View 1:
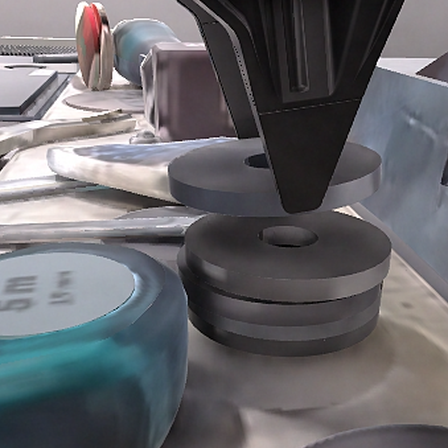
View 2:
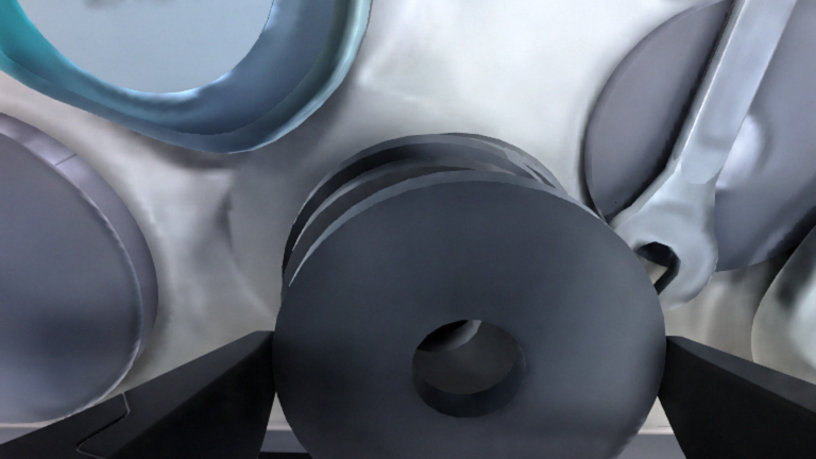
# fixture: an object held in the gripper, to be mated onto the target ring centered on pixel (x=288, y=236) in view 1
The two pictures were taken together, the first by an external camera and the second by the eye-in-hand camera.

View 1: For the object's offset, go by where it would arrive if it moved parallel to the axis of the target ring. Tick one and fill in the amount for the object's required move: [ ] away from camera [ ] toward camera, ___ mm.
Toward camera, 3.4 mm
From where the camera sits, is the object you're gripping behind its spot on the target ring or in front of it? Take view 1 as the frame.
Behind
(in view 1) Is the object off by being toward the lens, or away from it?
Away from the lens, 3.4 mm.
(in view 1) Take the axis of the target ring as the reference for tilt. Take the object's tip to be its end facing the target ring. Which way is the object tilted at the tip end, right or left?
Right
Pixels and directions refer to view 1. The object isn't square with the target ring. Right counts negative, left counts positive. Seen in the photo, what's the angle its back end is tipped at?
4.6°
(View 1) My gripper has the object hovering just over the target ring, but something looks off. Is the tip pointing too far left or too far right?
Too far right.
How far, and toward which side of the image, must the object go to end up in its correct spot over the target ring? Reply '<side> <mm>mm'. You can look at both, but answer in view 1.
right 5.6mm
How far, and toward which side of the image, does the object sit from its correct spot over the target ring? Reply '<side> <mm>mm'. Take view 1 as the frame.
left 5.6mm
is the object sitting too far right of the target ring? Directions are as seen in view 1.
no
